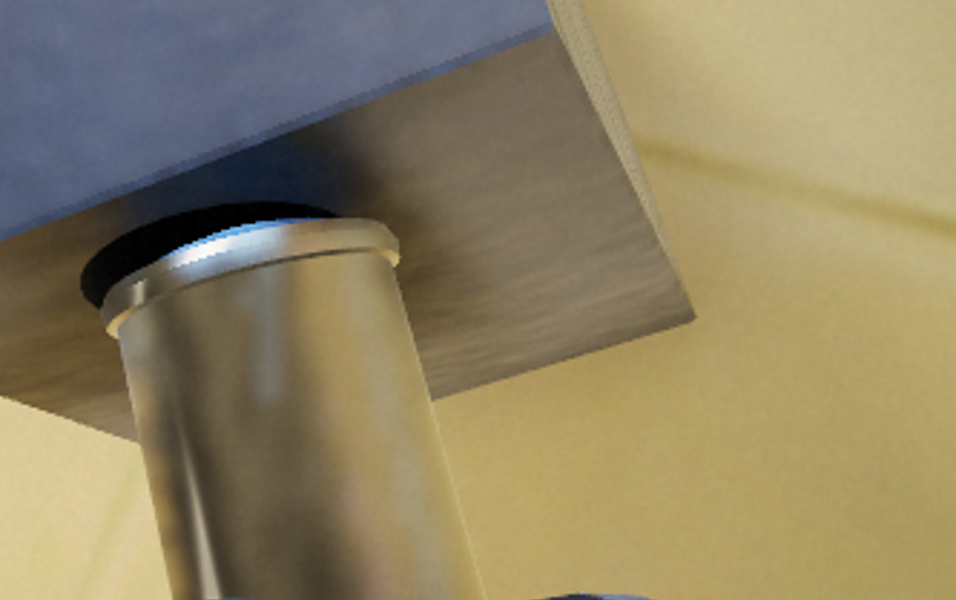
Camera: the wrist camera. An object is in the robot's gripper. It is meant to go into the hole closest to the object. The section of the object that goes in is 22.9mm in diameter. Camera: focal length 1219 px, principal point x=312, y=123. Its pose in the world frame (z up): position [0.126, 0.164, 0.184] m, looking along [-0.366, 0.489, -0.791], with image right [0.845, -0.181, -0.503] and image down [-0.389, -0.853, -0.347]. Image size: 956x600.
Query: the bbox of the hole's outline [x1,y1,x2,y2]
[80, 202, 360, 323]
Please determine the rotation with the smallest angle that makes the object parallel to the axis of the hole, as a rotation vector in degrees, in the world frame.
[-12, 0, 2]
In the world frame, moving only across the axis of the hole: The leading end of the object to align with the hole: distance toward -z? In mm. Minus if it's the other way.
7.3
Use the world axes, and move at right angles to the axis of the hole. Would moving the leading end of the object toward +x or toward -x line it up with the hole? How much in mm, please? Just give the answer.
6.4 mm -x
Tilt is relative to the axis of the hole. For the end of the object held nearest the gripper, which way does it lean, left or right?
right
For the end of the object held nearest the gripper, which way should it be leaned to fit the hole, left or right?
left
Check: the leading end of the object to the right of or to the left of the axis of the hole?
Right
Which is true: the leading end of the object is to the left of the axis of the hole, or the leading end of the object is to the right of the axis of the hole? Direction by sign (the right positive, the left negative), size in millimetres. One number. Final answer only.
1.8
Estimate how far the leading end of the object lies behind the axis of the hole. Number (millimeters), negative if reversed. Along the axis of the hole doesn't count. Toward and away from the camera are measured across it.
-9.5
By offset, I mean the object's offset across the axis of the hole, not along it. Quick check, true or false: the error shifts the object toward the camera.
True
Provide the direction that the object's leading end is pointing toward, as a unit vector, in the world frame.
[0.03, 0.98, 0.20]
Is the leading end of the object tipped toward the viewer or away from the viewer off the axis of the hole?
Toward
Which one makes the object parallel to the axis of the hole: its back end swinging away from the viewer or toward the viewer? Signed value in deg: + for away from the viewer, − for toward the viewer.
-11
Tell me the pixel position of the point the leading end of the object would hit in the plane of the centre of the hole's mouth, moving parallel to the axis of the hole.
x=237, y=215
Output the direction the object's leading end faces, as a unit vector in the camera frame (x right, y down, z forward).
[-0.25, -0.92, 0.31]
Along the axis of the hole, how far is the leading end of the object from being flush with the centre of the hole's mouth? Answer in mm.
1.7 mm
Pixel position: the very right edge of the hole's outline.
x=361, y=244
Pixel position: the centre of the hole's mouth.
x=222, y=268
